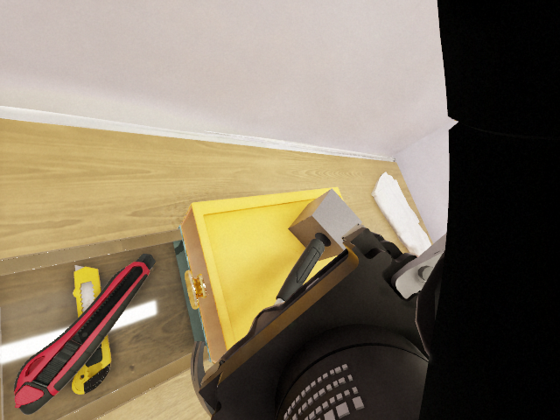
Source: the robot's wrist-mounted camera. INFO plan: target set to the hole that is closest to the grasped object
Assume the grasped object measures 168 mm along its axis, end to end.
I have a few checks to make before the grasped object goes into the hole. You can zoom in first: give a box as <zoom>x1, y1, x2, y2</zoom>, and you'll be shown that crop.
<zoom>280, 200, 380, 300</zoom>
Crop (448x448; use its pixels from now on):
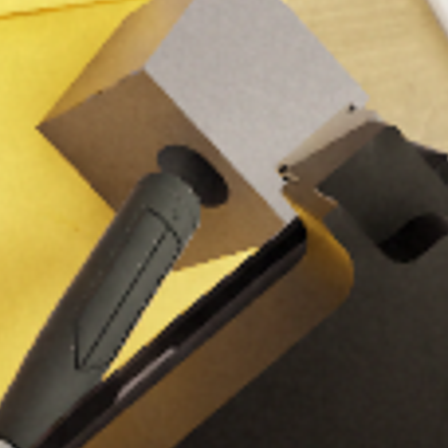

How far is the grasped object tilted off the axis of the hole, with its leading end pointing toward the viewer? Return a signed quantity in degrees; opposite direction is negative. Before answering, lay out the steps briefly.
If it were straight, the grasped object would be seen about 53° from end-on
It's seen about 46° from end-on
Its rear end leans 53 - 46 = 7° toward the viewer, so its leading end points away from the viewer
So: -7
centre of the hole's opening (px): [192, 176]
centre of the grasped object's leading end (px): [172, 196]
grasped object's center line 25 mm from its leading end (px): [130, 260]
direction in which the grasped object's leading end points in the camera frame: [0.52, -0.50, 0.70]
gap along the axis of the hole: 8.7 mm
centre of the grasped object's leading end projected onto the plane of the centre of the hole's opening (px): [187, 173]
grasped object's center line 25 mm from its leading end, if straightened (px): [127, 267]
